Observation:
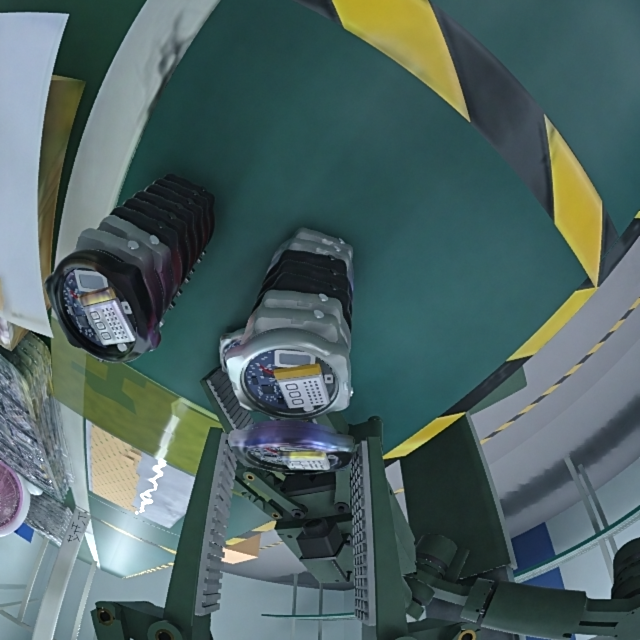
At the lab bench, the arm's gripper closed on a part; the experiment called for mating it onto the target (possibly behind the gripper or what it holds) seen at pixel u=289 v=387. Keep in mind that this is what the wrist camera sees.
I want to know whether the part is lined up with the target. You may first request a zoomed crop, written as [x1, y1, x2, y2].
[170, 270, 400, 500]
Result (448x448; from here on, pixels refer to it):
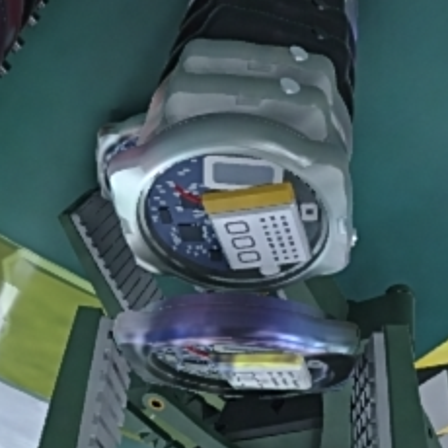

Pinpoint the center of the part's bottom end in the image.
[240, 330]

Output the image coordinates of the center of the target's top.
[231, 229]

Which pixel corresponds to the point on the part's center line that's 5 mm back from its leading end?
[239, 353]

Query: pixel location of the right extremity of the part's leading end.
[344, 336]

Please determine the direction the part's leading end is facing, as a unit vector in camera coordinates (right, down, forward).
[0.02, -0.75, 0.67]

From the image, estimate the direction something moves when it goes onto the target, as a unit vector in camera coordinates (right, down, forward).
[0.02, -0.55, 0.83]

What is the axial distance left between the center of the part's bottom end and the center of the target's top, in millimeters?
10.2 mm

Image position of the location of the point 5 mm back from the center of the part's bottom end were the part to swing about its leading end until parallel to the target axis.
[238, 351]

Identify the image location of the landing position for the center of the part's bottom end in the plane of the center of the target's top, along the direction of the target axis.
[244, 292]

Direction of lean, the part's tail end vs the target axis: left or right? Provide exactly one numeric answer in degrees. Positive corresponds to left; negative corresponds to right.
-2

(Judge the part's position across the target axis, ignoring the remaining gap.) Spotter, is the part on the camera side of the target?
No

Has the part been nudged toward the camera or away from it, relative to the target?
Away from it

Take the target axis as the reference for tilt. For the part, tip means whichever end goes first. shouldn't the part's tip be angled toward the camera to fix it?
no

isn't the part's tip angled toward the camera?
yes
